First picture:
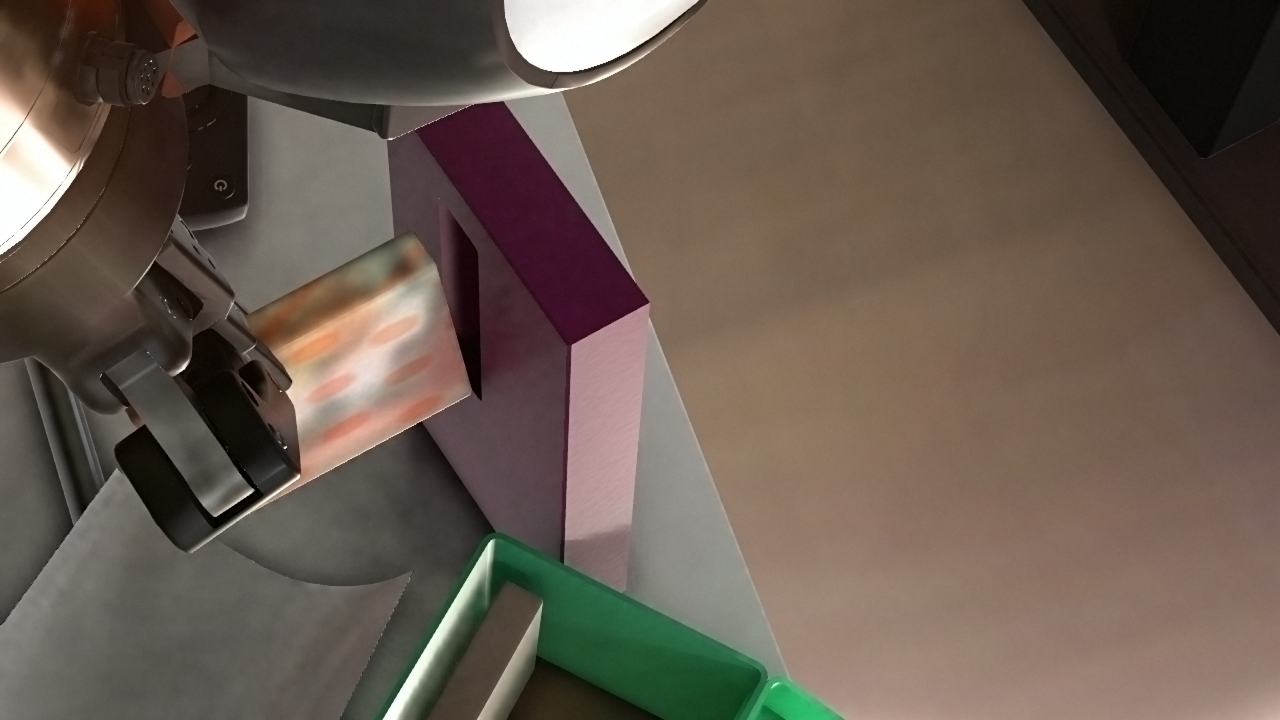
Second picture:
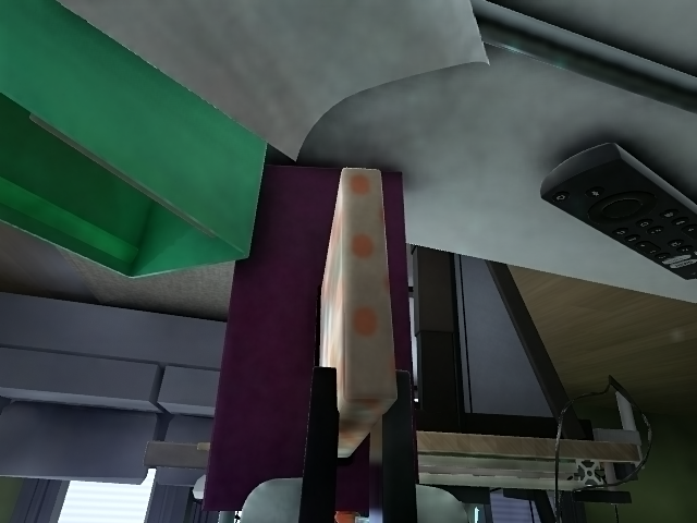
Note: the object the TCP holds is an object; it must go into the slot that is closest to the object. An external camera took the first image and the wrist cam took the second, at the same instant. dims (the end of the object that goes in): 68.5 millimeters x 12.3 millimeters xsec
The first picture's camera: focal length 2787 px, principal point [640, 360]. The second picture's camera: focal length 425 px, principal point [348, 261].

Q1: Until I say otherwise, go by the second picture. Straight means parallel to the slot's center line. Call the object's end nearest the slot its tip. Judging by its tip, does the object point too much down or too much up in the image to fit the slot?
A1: down
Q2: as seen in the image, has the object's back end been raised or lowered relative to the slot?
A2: it's been raised.
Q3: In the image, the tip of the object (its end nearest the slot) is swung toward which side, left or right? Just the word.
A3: left
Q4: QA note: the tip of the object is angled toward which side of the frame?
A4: Left
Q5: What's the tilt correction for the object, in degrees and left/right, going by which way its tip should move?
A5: 2° right
